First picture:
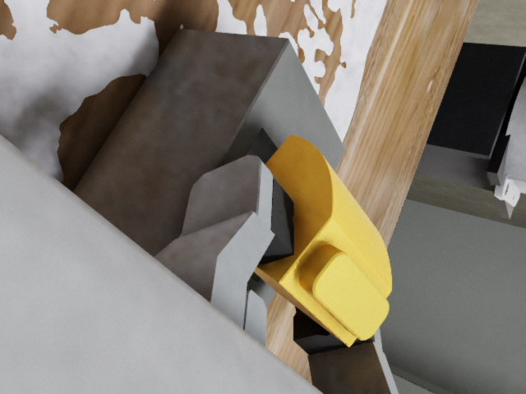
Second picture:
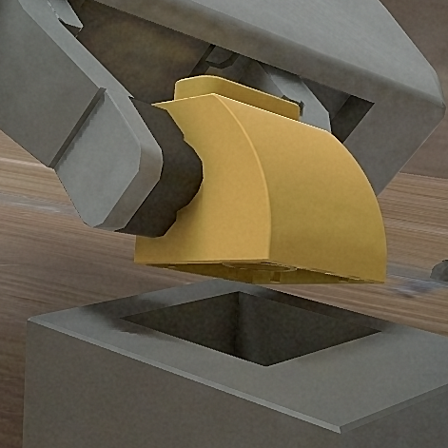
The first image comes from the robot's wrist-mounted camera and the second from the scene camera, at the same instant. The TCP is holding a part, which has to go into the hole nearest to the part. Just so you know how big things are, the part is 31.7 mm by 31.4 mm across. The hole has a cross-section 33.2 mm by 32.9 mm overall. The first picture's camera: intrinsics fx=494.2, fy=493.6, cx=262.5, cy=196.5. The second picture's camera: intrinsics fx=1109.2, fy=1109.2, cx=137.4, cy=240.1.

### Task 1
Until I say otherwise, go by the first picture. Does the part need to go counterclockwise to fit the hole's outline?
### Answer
Yes
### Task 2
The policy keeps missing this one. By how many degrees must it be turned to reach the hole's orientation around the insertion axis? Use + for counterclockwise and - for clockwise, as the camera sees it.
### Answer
4°
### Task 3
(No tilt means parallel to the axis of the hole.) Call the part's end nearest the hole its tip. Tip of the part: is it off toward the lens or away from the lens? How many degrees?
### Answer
Away from the lens, 17°
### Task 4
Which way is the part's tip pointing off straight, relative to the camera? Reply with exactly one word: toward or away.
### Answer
away
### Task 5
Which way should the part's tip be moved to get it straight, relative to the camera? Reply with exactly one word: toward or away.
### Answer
toward
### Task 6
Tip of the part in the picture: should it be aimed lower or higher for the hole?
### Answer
lower
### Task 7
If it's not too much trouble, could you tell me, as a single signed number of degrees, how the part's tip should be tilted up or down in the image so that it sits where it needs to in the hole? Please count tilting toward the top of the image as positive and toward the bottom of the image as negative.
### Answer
-7°
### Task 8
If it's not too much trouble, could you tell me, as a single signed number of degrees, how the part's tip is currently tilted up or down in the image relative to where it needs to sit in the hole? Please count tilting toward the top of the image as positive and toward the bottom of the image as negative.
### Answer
+7°
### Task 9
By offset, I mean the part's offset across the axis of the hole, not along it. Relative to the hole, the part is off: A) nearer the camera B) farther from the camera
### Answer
A
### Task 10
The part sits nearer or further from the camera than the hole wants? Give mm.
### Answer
Nearer, 2 mm.
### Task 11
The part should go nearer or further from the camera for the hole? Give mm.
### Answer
Further, 2 mm.
